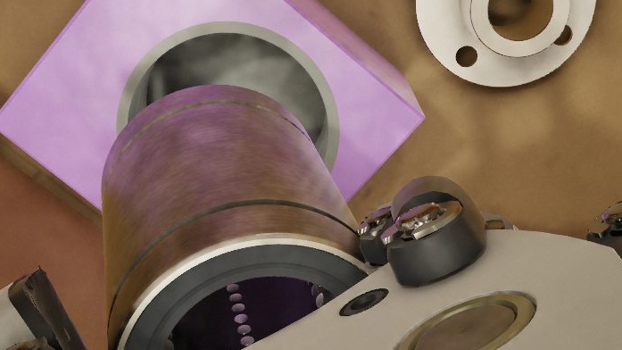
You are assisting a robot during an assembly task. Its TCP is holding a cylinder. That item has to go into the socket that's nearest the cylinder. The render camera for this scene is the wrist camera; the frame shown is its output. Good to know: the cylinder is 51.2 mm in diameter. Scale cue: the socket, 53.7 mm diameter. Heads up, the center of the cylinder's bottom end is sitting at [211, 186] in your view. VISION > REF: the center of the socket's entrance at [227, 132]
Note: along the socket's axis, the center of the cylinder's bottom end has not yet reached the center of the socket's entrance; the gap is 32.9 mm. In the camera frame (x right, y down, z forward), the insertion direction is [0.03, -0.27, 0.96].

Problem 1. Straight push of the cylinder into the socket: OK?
Not yet. Swing the cylinder's rear end 14.1° left and 4.1° closer to the camera, pivoting on its leading end. Shift the cylinder 4.2 mm closer to the camera. Then guide it straight in.
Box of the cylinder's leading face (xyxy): [101, 83, 317, 280]
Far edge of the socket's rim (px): [201, 222]
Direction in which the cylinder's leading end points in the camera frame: [-0.19, -0.40, 0.90]
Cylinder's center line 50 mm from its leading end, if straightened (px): [186, 273]
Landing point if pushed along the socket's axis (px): [223, 146]
